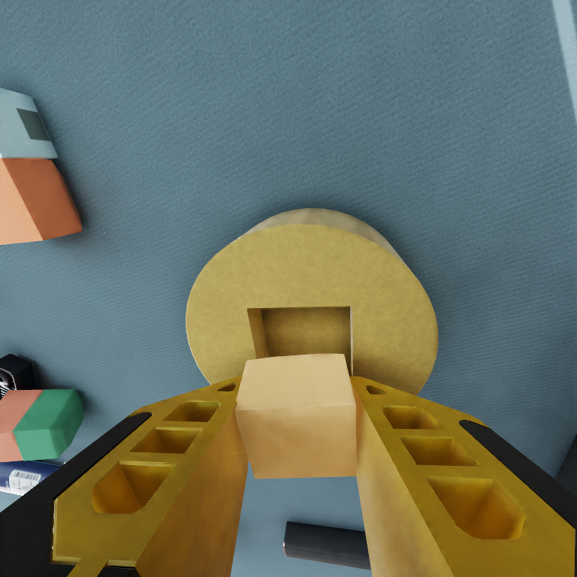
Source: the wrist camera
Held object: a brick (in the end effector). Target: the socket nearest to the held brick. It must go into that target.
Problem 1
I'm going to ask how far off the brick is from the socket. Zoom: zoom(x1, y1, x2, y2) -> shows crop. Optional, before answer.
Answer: zoom(230, 260, 470, 500)
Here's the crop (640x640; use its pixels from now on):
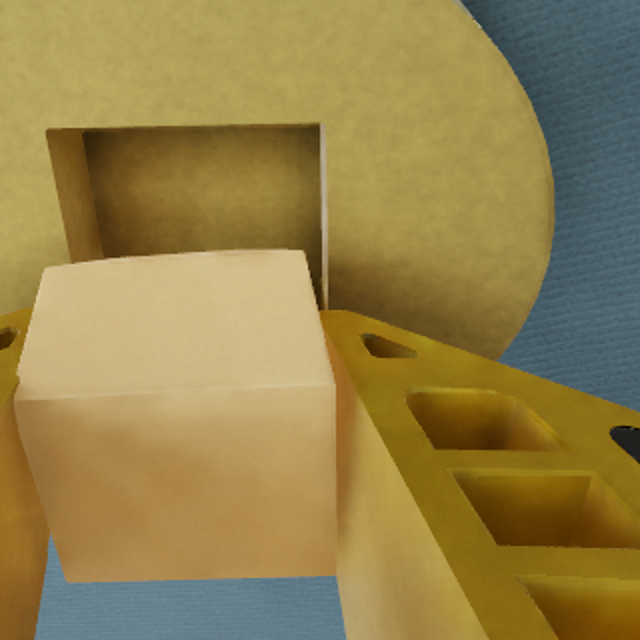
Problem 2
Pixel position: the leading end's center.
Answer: (185, 324)
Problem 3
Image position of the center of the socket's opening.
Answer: (192, 241)
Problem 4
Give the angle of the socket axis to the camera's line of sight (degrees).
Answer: 39 deg
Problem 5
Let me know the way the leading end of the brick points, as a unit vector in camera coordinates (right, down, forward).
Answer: [0.04, -0.44, 0.90]
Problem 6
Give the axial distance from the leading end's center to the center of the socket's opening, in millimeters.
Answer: 5.5 mm
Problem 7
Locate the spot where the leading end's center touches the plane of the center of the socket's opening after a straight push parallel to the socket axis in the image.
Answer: (189, 296)
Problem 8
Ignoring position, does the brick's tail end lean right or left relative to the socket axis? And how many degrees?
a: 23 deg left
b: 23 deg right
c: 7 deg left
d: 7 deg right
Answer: d
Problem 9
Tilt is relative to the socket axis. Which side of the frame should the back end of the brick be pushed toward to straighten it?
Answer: Left
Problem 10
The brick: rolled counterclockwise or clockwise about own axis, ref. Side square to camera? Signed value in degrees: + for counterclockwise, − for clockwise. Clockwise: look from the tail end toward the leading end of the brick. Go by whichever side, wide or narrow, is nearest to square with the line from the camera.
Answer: +6
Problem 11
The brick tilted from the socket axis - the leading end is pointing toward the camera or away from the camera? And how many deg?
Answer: Toward, 1 deg
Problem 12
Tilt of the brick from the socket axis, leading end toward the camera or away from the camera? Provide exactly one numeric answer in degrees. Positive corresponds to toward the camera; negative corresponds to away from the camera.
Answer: +1
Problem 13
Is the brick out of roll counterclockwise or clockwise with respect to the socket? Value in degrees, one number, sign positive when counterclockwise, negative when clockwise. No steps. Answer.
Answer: 0
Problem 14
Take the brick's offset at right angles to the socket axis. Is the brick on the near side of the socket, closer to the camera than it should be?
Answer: No
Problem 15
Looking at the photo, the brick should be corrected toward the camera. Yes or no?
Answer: Yes
